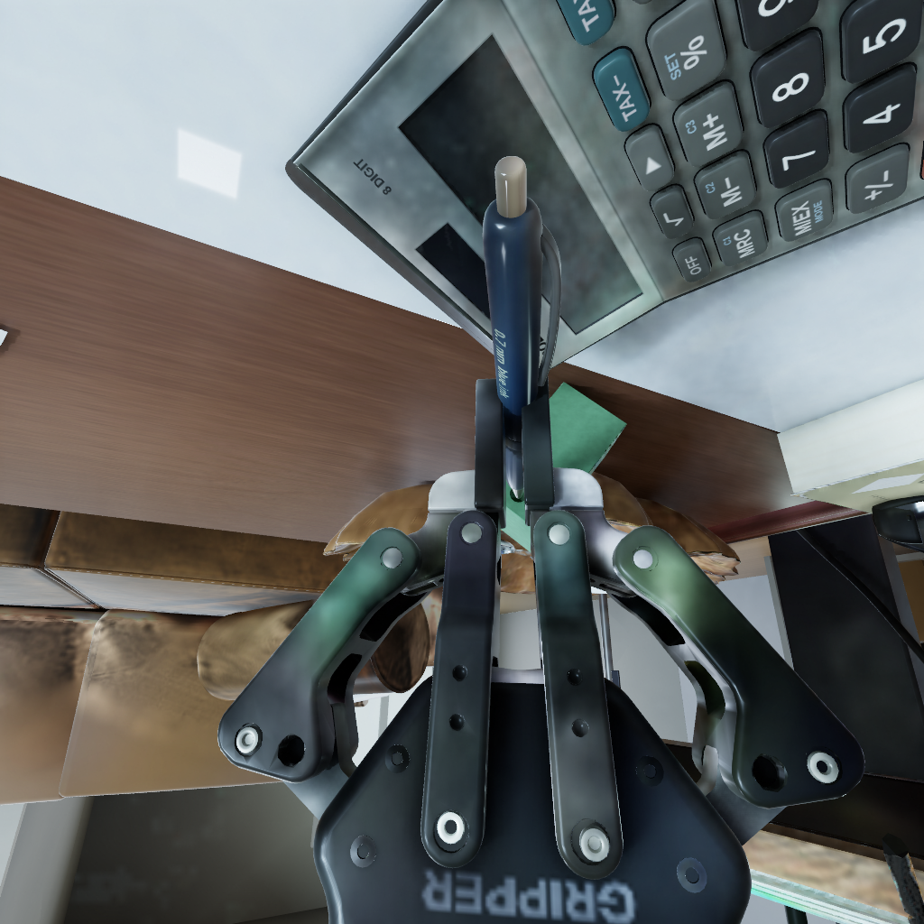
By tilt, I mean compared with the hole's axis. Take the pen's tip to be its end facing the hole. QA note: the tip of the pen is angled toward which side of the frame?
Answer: Right

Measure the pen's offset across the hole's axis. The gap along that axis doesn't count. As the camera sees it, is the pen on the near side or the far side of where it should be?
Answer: the near side
